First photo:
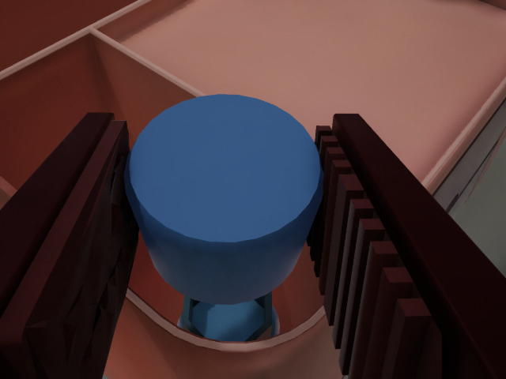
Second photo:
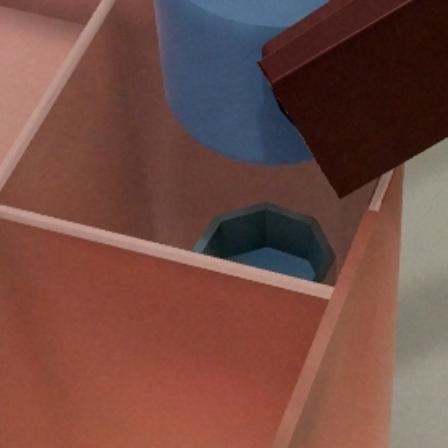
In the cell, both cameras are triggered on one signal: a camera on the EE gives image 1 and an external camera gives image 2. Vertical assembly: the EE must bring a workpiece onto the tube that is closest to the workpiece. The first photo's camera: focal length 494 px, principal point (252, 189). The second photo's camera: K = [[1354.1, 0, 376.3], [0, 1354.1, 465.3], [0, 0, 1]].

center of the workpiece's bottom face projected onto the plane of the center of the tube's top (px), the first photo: (227, 313)
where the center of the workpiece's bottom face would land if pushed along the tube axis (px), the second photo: (275, 251)
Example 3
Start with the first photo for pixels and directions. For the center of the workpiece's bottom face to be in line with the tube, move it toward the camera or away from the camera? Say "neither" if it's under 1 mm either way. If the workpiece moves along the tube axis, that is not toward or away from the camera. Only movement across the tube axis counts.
away
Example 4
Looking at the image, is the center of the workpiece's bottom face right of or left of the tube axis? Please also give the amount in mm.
0 mm
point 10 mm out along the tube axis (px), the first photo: (227, 282)
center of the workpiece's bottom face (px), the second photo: (269, 99)
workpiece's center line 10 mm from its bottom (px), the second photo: (271, 33)
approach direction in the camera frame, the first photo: [-0.03, 0.64, 0.77]
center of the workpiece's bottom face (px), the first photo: (225, 237)
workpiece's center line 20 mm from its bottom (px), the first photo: (225, 164)
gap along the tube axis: 29 mm
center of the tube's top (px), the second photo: (263, 255)
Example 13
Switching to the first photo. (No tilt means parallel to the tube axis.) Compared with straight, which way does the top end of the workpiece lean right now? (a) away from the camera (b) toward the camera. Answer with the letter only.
b
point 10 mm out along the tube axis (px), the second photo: (260, 206)
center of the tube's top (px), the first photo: (227, 305)
